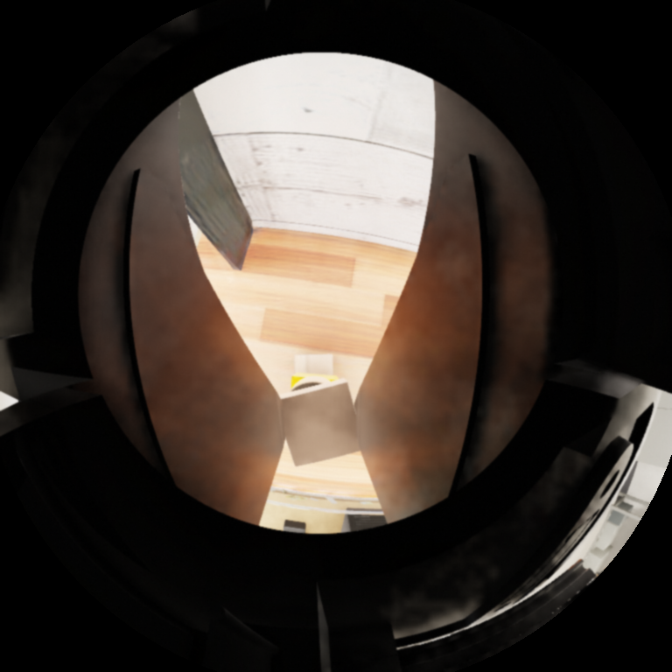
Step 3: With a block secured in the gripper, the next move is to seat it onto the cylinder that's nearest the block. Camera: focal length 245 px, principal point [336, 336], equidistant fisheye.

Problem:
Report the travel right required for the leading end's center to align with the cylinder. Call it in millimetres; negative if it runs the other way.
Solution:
-3.2
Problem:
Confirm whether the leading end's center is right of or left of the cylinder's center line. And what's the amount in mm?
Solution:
right, 3.2 mm
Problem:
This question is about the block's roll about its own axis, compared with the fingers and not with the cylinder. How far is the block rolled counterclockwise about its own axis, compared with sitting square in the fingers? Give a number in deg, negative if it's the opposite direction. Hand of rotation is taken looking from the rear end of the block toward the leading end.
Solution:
13
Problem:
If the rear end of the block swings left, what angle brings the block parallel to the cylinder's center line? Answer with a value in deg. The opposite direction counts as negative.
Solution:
0
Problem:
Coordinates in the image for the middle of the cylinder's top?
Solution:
[313, 413]
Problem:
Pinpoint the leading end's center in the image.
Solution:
[320, 417]
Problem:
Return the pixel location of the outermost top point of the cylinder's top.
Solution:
[313, 381]
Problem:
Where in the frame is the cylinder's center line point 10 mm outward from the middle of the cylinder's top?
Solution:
[312, 419]
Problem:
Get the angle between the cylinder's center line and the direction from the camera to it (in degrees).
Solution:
14 degrees
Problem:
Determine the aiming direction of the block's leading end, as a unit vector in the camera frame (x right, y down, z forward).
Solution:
[-0.06, 0.07, 1.00]
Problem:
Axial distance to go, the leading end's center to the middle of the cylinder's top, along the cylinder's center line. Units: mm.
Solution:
Unclear when looking along the axis: probably 0 to 11 mm. A side view would settle it.
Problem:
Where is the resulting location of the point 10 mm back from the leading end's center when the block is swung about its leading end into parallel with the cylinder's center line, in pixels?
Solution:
[320, 423]
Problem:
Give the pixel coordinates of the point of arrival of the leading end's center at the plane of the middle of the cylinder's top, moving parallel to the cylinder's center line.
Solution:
[320, 414]
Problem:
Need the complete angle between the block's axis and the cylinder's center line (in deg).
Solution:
0 degrees
